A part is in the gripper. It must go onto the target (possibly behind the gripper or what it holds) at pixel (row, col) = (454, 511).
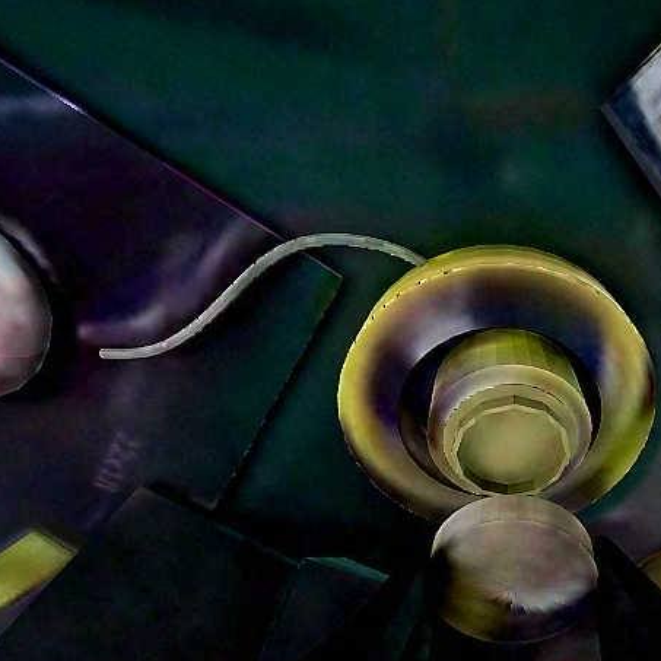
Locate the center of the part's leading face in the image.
(512, 559)
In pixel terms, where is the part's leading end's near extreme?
(506, 494)
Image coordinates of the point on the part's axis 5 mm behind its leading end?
(512, 575)
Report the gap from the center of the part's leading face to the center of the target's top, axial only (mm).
28 mm
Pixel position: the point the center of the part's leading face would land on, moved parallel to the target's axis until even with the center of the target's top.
(506, 483)
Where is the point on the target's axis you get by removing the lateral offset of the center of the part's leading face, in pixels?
(518, 528)
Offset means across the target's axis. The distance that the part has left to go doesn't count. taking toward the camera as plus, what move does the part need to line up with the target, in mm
+11 mm
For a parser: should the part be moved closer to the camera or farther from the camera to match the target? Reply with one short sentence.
It should be moved closer to the camera.
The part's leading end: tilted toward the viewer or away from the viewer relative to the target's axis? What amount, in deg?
away, 5°
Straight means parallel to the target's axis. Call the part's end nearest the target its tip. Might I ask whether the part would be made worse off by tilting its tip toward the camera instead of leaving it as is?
No
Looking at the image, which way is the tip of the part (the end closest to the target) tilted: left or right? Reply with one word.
right
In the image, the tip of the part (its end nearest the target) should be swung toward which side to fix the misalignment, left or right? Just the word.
left
